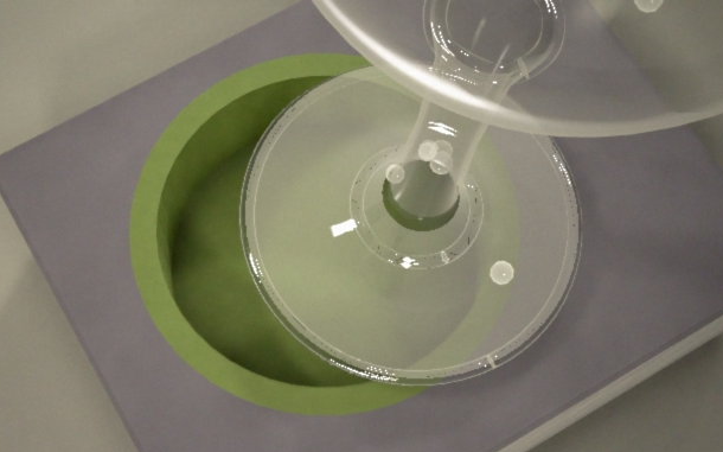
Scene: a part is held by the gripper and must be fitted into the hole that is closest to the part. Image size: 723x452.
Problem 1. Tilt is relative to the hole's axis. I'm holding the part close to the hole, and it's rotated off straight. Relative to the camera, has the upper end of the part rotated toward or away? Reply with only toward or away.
toward
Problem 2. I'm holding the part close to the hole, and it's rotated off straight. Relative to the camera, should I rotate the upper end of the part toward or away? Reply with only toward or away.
away
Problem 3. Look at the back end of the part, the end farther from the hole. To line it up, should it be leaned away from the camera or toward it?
Away
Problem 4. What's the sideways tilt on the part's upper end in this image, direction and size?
Right, 3°
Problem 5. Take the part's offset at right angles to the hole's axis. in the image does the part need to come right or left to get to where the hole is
left
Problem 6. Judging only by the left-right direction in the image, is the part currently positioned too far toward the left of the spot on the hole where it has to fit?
No
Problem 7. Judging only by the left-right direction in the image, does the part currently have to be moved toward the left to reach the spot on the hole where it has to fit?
Yes
